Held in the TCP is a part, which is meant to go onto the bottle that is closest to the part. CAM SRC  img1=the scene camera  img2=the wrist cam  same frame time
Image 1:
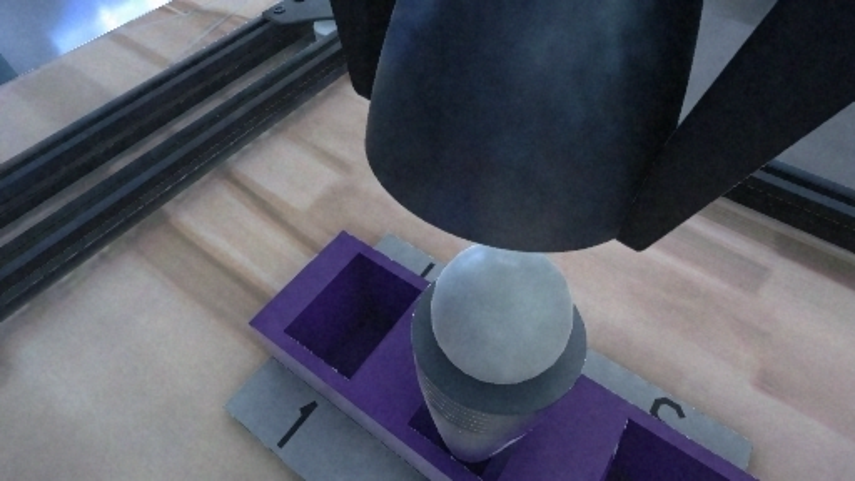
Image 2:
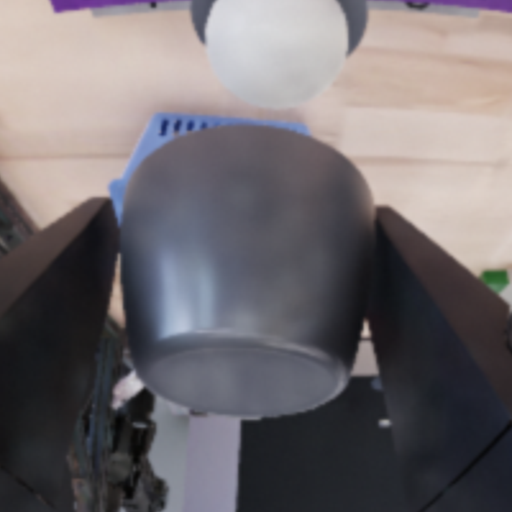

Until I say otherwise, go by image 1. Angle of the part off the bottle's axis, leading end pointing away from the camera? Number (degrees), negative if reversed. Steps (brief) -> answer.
Leading end at (507, 149)
20 mm back along its center line: (542, 21)
If it were straight, that would be at (524, 30)
The difference has a component of 13.8 px farther from the camera
At about 4.25 px/mm, that's 13.8 / 4.25 = 3.2 mm
Its tail end leans asin(3.2 / 20) = 9° that way, so its leading end points closer to the camera
Final answer: -9

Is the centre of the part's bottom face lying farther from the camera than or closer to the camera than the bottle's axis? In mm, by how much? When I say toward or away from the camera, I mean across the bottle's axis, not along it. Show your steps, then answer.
Image 1: leading end at (507, 149), bottle at (508, 272)
Image 2: leading end at (248, 221), bottle at (275, 87)
Let g be the gap along the axis, d the offset away from image 1's camera, and s the offset to the right in image 1
s ≈ -4.0 mm
In image 1 it looks 19.1 mm out along the axis: 0.55 g + 0.84 d + 0.03 s = 19.1
In image 2 it looks 23.8 mm out along the axis: 0.71 g - 0.64 d - 0.29 s = 23.8
Solving: g = 33.0 mm, d = 1.3 mm
Final answer: Farther, 1.3 mm

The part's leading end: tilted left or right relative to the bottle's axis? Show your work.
Leading end at (507, 149)
20 mm back along its center line: (542, 21)
If it were straight, that would be at (524, 30)
The difference has a component of 15.8 px right
At about 7.96 px/mm, that's 15.8 / 7.96 = 2.0 mm
Its tail end leans asin(2.0 / 20) = 6° that way, so its leading end points left
Final answer: Left

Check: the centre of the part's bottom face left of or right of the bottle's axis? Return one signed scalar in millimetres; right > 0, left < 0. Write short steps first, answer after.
Leading end at (507, 149), bottle at (508, 272)
Gap along the axis ≈ 33.1 mm
Pushed straight on, it lands at (490, 264)
Its miss has a component of 18.8 px left
Scale that way ≈ 4.73 px/mm
Offset = 18.8 / 4.73 = 4.0 mm
Final answer: -4.0
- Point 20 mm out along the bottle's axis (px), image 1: (520, 212)
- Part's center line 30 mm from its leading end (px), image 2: (242, 379)
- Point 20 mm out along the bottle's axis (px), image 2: (273, 161)
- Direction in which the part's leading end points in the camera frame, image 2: [0.03, -0.78, 0.63]
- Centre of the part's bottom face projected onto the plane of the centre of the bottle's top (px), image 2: (256, 88)
